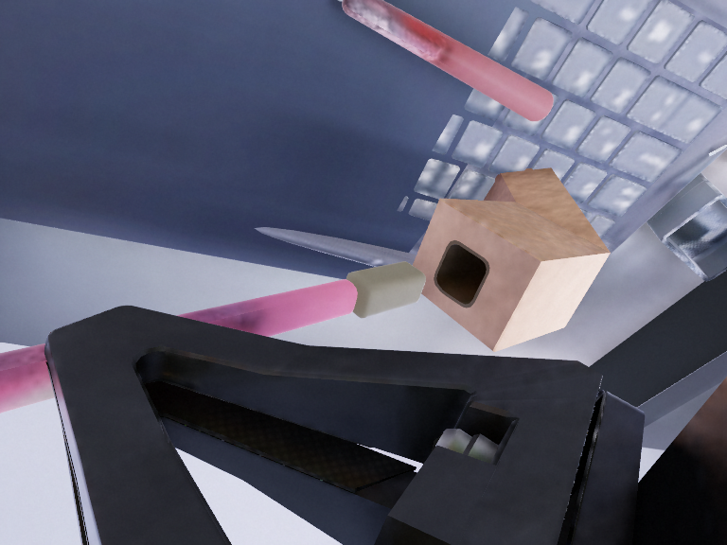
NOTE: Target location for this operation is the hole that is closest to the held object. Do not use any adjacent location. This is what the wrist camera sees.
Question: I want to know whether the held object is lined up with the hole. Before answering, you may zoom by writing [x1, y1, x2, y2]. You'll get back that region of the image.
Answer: [280, 140, 530, 390]
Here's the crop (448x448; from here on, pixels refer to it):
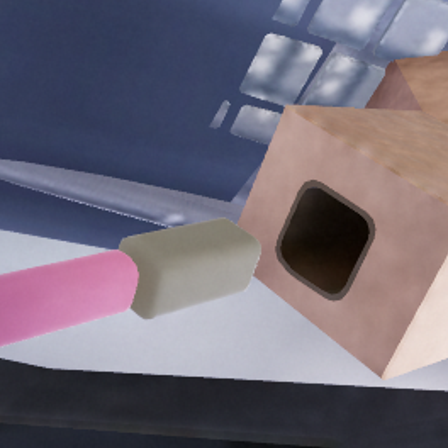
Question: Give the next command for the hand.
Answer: Swing the held object's back end 5 degrees toward the top of the picture, pivoting on its leading end. Shift the held object 3.2 mm to the near side. Then guide it straight in.
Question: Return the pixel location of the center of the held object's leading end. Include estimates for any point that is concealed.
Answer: [235, 253]
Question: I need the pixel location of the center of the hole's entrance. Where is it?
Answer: [322, 241]
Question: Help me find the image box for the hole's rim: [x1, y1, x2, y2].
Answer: [274, 180, 375, 303]
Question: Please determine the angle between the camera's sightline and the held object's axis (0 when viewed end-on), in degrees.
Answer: 42 degrees
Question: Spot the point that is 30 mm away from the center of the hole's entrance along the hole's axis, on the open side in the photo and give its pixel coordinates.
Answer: [204, 257]
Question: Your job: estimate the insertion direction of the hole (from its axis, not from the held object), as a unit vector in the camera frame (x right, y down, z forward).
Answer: [0.73, -0.08, 0.68]
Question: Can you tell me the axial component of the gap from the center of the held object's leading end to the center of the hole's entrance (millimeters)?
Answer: 19.4 mm
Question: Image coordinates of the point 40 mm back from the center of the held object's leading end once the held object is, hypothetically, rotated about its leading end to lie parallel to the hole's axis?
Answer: [31, 281]
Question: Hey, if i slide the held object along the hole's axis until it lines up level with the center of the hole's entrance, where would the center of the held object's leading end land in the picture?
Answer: [307, 244]
